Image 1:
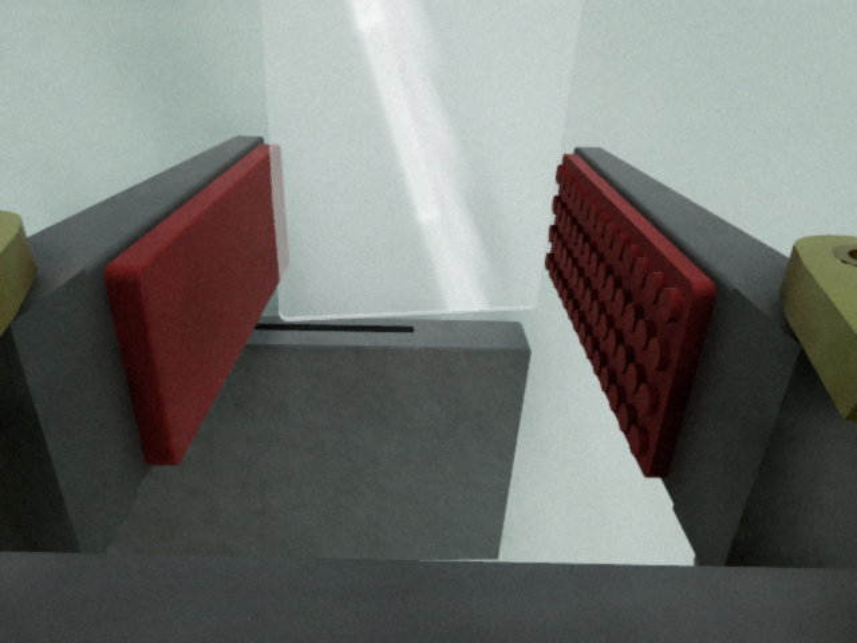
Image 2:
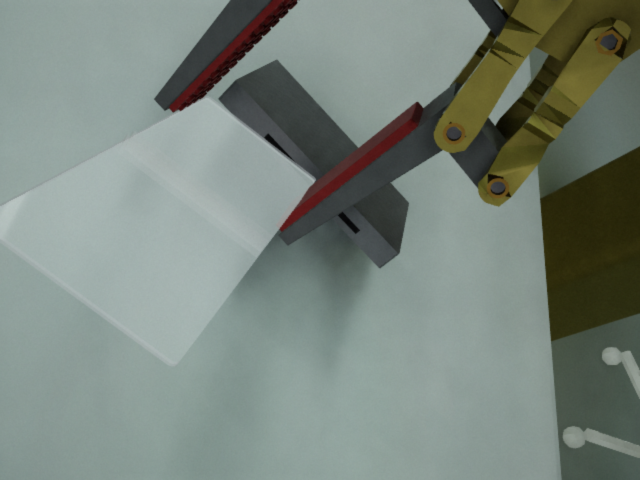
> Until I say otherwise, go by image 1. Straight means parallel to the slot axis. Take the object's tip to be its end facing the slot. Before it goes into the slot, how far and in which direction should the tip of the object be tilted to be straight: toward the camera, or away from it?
3° away from the camera

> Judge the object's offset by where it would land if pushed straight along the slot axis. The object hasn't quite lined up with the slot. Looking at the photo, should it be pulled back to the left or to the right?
It should be pulled back to the left.

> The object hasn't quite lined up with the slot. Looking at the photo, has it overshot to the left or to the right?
It has overshot to the right.

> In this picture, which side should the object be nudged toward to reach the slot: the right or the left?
It should be nudged toward the left.

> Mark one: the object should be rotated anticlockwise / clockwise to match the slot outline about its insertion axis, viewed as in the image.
clockwise

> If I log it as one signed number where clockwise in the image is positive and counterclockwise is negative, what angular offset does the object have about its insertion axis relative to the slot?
-10°

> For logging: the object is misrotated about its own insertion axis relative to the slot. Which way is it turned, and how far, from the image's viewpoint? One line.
counterclockwise 10 degrees

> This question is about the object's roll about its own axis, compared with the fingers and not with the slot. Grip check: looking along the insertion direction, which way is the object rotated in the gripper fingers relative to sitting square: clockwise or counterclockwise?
Counterclockwise
